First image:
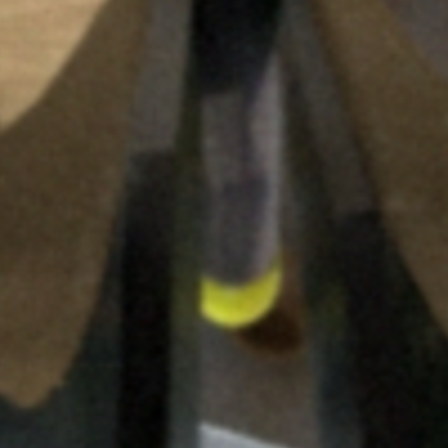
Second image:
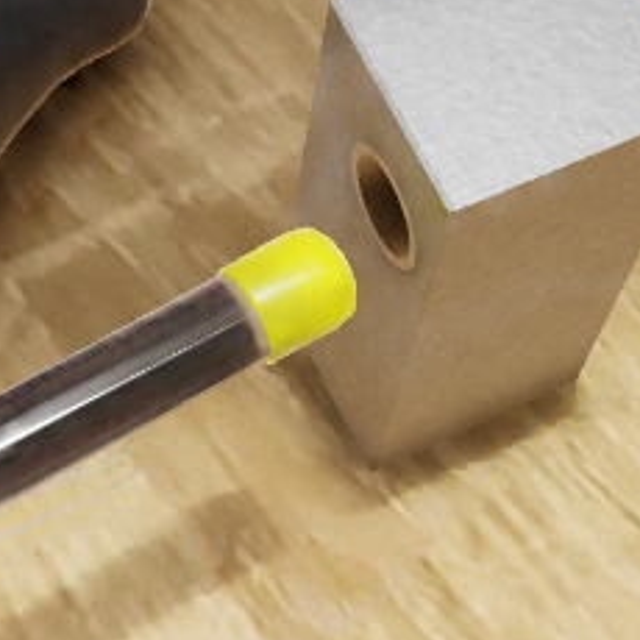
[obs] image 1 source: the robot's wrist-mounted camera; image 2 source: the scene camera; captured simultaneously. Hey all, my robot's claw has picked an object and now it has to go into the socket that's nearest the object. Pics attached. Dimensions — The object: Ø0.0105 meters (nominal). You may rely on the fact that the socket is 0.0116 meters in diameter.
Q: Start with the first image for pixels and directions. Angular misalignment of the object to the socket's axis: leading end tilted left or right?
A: Right
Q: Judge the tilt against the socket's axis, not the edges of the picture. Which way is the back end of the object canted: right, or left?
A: It's canted left.
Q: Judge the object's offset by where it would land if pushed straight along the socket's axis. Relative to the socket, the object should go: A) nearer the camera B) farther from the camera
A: B
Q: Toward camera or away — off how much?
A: 3 mm toward the camera.
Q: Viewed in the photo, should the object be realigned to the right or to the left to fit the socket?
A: Right
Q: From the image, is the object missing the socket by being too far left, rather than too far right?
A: Yes
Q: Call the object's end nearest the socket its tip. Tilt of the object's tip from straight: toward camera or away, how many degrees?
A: Away, 3°
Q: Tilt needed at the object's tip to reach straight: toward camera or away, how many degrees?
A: Toward, 3°
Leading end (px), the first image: [233, 286]
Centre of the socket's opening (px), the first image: [274, 304]
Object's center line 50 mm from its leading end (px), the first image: [232, 69]
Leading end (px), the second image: [335, 267]
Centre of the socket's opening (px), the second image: [383, 206]
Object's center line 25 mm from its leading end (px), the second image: [113, 388]
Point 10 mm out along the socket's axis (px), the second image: [294, 242]
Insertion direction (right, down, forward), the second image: [0.88, -0.34, 0.34]
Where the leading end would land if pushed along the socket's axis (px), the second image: [410, 236]
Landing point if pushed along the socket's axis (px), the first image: [225, 314]
